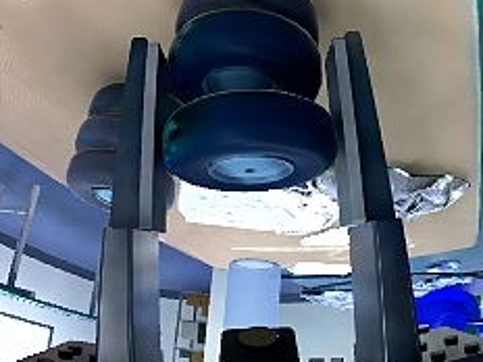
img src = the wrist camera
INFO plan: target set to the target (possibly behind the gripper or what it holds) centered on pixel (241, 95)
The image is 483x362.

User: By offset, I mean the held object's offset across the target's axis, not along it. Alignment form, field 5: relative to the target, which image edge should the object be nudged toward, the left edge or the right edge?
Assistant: Left edge

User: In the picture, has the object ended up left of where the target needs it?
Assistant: No

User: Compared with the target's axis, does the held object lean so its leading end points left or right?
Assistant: left

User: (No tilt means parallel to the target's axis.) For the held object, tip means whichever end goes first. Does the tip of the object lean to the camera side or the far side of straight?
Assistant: It leans to the camera side, by 4.2°.

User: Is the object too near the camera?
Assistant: Yes

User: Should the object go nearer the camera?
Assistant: No
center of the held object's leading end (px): (248, 122)
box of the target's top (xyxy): [171, 51, 313, 129]
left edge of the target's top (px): (171, 87)
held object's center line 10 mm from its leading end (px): (250, 157)
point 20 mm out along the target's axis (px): (235, 161)
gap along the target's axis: 9 mm
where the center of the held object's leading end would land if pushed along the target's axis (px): (251, 92)
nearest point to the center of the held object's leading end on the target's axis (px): (238, 124)
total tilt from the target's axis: 7.8°
